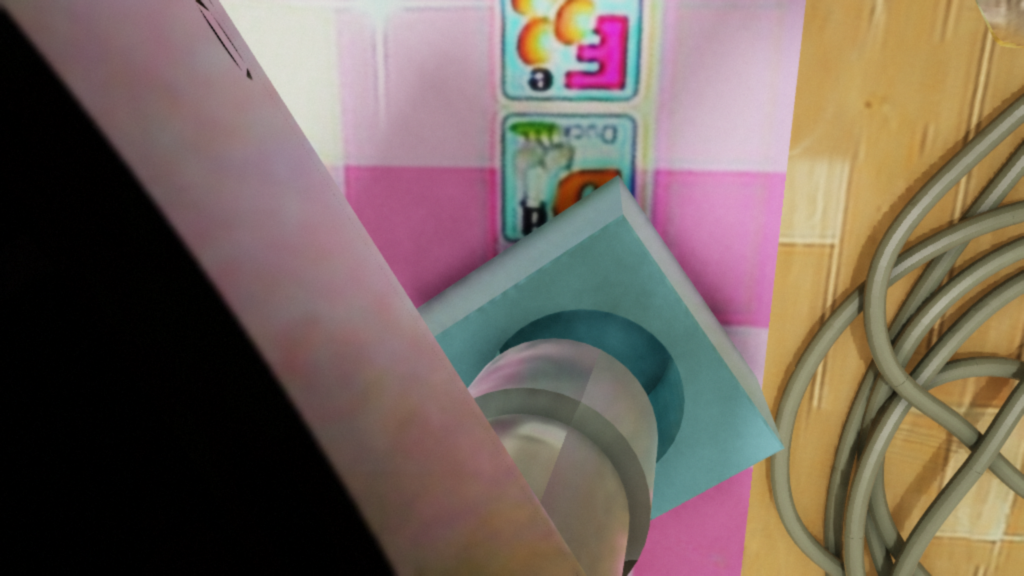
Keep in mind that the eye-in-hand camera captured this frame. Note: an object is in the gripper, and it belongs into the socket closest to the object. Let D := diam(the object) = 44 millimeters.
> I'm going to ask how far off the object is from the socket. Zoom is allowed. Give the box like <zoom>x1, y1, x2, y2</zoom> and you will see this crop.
<zoom>390, 126, 840, 576</zoom>
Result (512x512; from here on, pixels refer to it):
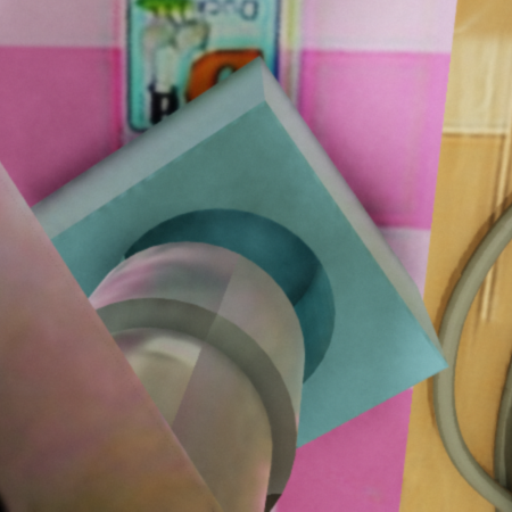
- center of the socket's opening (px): (219, 315)
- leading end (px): (190, 351)
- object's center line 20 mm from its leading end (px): (174, 390)
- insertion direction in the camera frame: [0.08, -0.34, 0.94]
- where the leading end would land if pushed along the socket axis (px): (192, 318)
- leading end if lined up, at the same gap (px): (218, 347)
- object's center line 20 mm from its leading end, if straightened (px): (186, 406)

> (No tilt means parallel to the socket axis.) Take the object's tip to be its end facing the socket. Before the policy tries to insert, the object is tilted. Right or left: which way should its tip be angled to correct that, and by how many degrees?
Left, 6 degrees

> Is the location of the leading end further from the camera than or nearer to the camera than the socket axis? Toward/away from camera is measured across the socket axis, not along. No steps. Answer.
further

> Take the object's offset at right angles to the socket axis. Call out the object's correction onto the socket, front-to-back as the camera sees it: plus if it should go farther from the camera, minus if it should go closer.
-1.2 mm

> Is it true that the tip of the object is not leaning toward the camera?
Yes

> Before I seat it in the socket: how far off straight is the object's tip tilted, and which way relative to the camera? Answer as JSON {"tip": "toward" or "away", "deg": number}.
{"tip": "away", "deg": 8}
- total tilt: 11°
